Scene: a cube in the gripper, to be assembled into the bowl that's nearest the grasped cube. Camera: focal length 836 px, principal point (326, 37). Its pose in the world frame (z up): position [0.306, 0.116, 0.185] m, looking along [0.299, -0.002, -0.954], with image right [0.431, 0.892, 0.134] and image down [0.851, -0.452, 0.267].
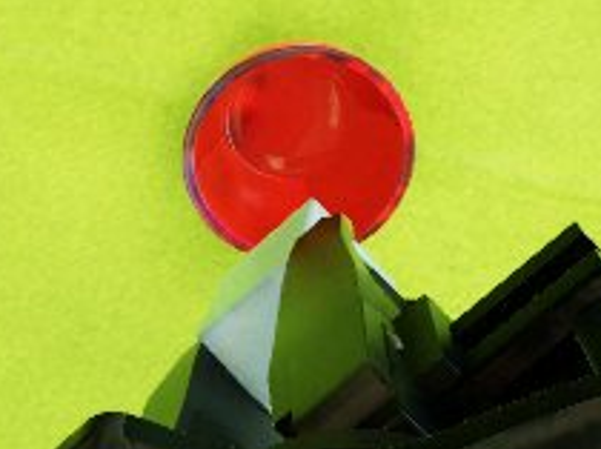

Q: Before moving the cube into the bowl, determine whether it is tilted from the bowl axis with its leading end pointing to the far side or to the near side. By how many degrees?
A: far side, 9°
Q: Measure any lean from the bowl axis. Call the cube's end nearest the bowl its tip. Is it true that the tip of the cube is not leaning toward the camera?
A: Yes
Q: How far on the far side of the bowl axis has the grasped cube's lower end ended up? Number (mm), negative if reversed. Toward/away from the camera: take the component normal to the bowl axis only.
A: 17
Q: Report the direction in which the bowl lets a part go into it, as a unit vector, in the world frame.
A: [0.00, 0.00, -1.00]
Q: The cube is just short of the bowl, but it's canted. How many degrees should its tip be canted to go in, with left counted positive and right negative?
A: +10°
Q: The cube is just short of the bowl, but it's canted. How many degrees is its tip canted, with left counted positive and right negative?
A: -10°
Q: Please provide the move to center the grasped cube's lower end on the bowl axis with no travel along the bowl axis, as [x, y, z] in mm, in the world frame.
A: [-15.7, 8.2, 0.0]
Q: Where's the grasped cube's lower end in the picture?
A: (308, 280)
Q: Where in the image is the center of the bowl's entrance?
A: (301, 159)
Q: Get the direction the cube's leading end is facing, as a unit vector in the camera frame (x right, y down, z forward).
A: [0.06, -0.15, 0.99]
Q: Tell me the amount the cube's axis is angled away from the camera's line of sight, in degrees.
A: 25°
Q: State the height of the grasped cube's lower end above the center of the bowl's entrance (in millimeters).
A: 16 mm
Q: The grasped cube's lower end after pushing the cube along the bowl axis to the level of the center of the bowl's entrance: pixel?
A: (299, 238)
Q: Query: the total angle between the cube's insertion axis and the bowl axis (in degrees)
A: 13°
